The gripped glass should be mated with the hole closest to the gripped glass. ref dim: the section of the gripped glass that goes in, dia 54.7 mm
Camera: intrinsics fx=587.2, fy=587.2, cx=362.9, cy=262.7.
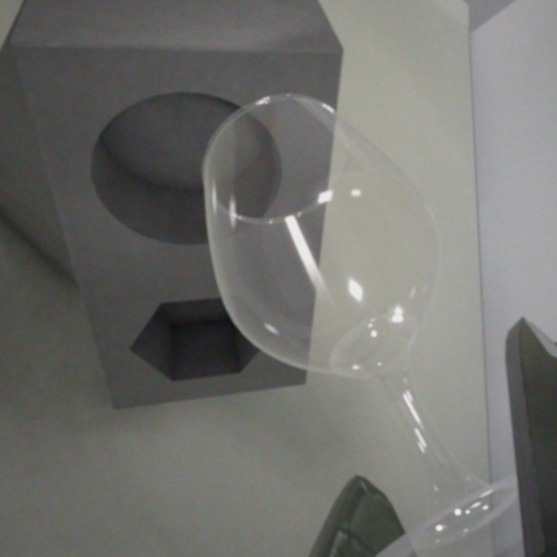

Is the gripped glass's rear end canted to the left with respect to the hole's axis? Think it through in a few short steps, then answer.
Leading end at x=279, y=162
50 mm back along its center line: x=342, y=280
If it were straight, that would be at x=310, y=281
The difference has a component of 32.5 px to the right
At about 4.12 px/mm, that's 32.5 / 4.12 = 7.9 mm
Its rear end leans asin(7.9 / 50) = 9° that way, so its leading end points to the left
=> No

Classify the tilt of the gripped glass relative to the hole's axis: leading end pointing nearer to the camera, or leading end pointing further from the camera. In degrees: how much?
3° nearer

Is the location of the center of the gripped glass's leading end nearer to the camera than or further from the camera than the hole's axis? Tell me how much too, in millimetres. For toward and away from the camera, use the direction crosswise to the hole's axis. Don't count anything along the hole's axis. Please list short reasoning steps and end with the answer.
Leading end at x=279, y=162, hole at x=191, y=176
Gap along the axis ≈ 7.5 mm
Pushed straight in, it lands at x=275, y=148
Its miss has a component of 16.6 px nearer to the camera
Scale that way ≈ 2.77 px/mm
Offset = 16.6 / 2.77 = 6.0 mm
=> 6.0 mm nearer

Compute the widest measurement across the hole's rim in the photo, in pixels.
192

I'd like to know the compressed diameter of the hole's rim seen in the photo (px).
152

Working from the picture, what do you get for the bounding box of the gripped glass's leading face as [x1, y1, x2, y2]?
[201, 93, 349, 221]

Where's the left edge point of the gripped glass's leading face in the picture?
x=203, y=180

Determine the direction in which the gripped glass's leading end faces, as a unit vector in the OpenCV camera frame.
[-0.40, -0.68, 0.61]
